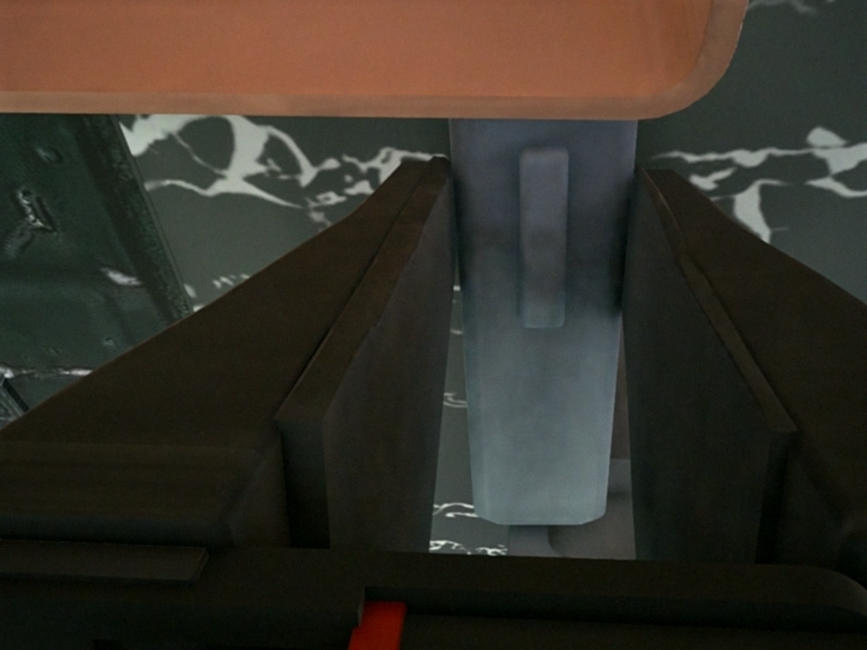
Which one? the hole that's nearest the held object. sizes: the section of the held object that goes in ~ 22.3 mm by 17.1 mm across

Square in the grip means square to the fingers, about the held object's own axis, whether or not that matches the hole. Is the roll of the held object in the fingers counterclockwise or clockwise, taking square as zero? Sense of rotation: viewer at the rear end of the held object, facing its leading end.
counterclockwise
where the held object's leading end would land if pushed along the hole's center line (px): (537, 503)
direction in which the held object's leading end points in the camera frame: [0.06, 0.84, 0.54]

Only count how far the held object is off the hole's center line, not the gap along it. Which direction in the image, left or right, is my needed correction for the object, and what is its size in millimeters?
Right, 14 mm

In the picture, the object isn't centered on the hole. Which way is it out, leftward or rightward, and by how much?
Leftward, 14 mm
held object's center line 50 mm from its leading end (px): (539, 242)
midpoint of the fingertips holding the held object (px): (539, 261)

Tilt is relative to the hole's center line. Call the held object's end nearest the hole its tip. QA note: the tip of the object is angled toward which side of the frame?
Right

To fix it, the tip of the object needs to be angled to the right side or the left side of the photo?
It needs to be angled to the left side.

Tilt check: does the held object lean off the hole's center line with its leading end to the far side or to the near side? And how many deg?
near side, 21.0 degrees

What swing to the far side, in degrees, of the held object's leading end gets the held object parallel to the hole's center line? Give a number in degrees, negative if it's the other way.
+21.0

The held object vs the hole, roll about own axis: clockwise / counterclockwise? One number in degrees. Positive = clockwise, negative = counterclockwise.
-2.7

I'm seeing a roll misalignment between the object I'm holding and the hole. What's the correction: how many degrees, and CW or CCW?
2.7° CW
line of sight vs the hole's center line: 25.0 degrees

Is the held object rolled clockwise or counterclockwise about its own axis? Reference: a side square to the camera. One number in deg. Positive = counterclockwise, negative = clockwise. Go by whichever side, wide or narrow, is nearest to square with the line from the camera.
+2.9
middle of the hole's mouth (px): (616, 507)
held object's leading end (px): (537, 496)
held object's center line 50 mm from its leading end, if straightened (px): (544, 331)
